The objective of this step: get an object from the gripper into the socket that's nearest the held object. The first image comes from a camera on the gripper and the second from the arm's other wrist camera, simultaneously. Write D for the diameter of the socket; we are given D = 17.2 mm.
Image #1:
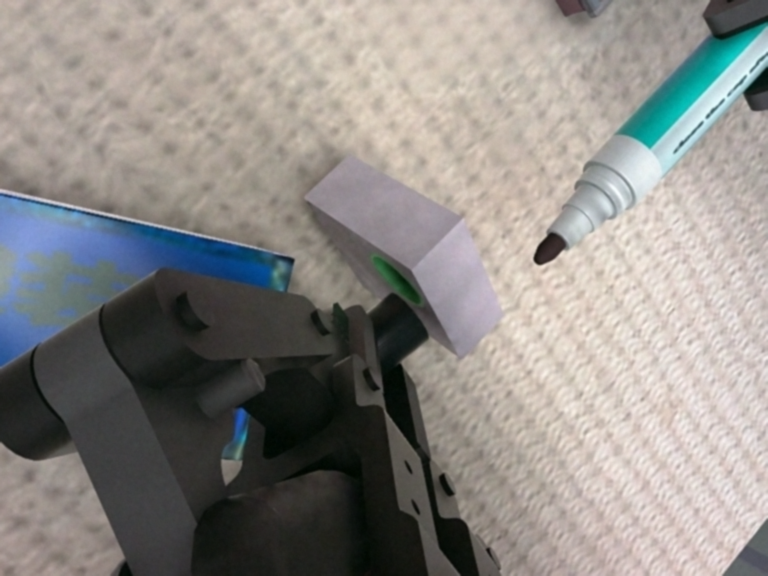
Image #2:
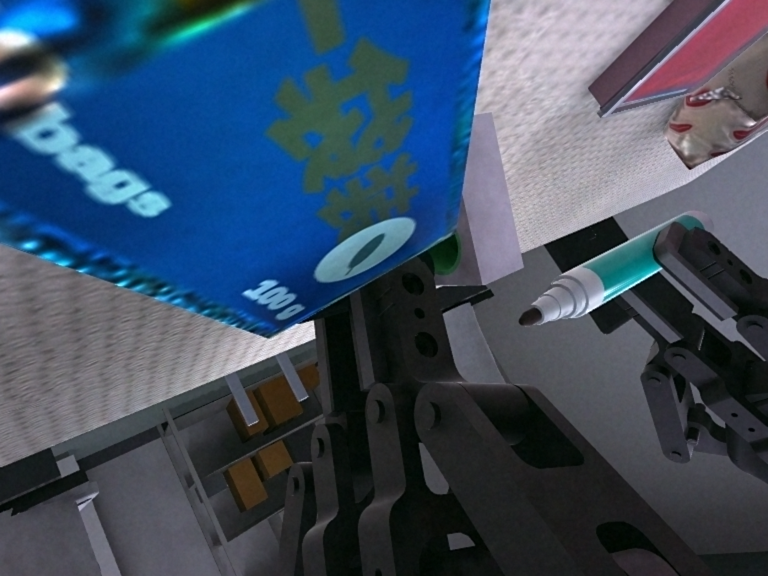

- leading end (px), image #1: (410, 315)
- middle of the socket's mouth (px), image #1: (396, 280)
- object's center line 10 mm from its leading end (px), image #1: (381, 339)
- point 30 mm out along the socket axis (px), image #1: (315, 361)
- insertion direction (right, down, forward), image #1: [0.69, -0.69, 0.19]
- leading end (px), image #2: (416, 267)
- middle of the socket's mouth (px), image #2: (436, 243)
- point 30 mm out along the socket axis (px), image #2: (355, 271)
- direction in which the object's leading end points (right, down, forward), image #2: [0.75, -0.20, 0.63]
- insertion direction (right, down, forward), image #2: [0.77, -0.30, 0.57]
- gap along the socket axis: 3.7 mm
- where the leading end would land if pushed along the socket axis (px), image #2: (425, 263)
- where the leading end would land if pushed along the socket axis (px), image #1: (420, 305)
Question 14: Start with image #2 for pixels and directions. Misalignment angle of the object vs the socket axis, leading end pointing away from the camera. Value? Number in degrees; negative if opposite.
+5
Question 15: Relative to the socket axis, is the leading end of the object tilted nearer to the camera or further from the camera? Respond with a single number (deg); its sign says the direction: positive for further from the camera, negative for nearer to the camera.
+5
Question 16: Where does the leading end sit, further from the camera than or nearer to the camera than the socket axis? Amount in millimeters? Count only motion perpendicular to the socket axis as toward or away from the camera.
8.1 mm further
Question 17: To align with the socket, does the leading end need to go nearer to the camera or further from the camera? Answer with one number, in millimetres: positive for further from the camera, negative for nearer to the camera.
-8.1
